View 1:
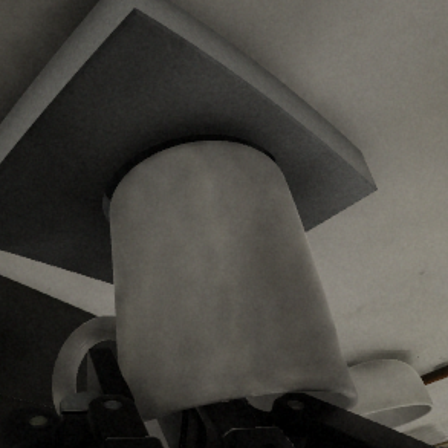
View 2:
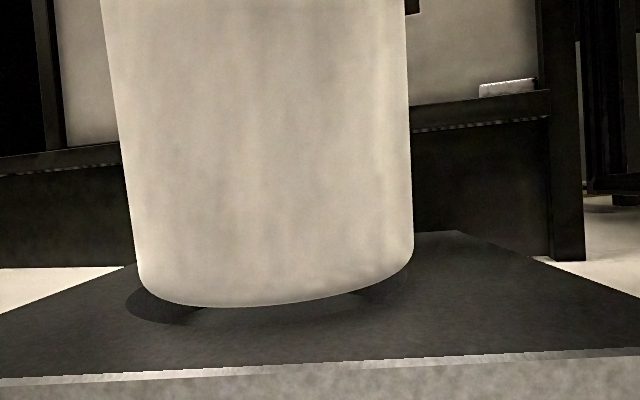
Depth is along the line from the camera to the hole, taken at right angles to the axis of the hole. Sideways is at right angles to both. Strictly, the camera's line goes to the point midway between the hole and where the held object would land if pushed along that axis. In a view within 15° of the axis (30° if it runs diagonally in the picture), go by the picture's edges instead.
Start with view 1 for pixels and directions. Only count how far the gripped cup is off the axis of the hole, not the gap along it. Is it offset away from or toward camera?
Toward

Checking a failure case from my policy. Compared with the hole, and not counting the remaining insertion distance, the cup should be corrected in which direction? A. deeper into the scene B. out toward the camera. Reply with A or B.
A

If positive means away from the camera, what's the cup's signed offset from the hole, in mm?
-5.1 mm

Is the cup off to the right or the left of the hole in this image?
The right
